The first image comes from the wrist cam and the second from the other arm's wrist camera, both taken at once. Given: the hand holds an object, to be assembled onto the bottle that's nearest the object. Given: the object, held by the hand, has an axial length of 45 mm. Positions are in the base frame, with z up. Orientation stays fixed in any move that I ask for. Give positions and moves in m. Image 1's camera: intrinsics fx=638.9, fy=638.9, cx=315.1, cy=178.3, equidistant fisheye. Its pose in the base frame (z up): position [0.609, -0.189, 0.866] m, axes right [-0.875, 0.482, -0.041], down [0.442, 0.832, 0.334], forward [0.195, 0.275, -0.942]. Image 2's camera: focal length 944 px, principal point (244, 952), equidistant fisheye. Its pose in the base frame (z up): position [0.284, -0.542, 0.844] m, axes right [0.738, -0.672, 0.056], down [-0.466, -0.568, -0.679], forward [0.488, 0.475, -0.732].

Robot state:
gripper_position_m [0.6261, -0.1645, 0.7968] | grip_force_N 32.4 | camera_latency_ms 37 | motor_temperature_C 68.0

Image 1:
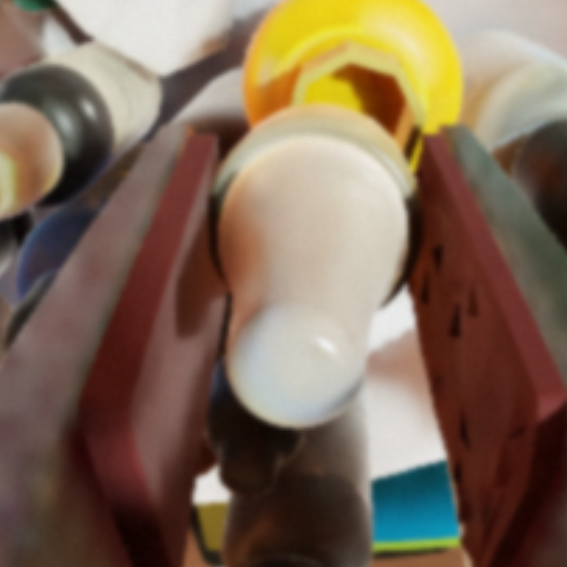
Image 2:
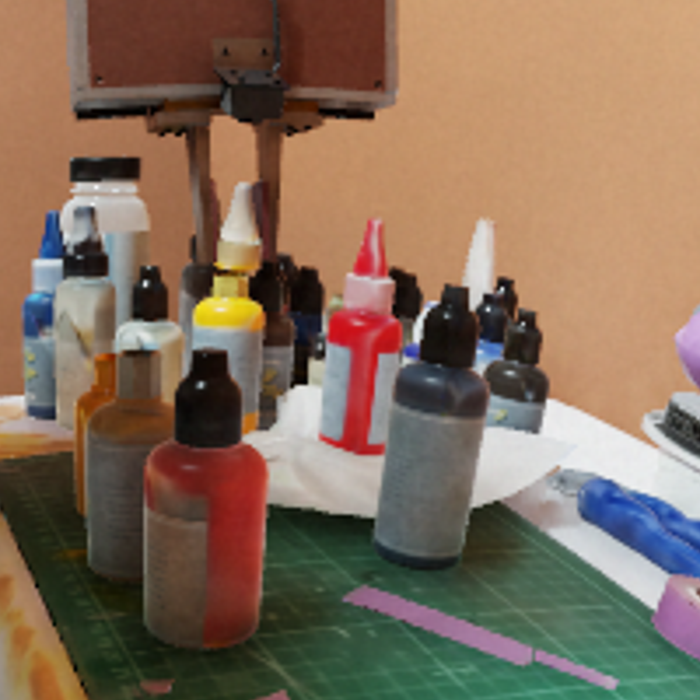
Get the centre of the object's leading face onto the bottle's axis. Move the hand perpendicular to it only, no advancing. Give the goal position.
[0.6183, -0.1696, 0.7968]

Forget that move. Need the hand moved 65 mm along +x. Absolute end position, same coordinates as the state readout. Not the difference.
[0.6911, -0.1645, 0.7968]
